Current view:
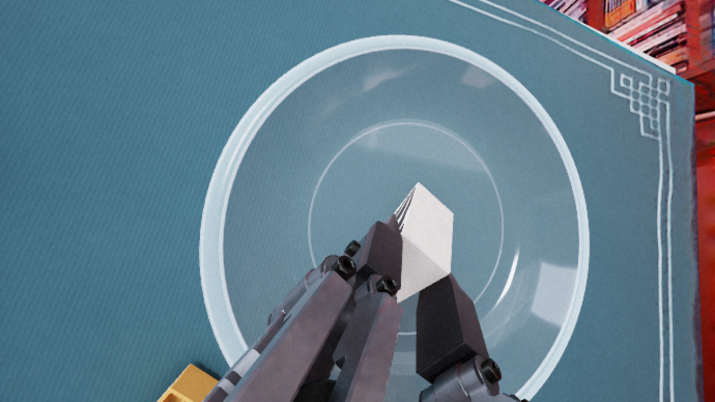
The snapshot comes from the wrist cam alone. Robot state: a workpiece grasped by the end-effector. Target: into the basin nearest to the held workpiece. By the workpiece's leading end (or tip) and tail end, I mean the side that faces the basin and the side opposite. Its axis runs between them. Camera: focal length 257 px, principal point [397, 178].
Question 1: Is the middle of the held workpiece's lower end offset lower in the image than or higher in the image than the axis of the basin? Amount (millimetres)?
13.2 mm lower
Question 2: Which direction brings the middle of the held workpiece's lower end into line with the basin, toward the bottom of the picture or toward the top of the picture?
Up
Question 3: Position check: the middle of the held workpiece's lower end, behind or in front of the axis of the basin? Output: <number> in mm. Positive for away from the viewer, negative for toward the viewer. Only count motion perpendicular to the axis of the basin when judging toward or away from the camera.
-21.7
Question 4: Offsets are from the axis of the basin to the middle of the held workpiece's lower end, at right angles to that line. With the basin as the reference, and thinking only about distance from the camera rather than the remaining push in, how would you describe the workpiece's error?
Closer to the camera than the target
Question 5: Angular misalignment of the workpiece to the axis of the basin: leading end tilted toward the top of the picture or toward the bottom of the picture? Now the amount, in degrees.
1 degree up
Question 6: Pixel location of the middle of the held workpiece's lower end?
[402, 243]
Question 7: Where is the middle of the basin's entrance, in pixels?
[441, 225]
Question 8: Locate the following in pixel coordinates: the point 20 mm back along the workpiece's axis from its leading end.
[416, 249]
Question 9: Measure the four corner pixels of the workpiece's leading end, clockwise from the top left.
[418, 182], [452, 213], [385, 309], [343, 277]
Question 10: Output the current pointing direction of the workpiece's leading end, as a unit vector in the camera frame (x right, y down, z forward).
[-0.30, 0.10, 0.95]
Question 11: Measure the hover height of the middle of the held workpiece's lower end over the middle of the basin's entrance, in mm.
3.0
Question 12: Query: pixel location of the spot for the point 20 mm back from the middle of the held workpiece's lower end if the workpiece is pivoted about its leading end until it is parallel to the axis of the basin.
[416, 248]
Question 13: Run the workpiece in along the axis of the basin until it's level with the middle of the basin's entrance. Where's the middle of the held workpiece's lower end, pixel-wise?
[400, 242]
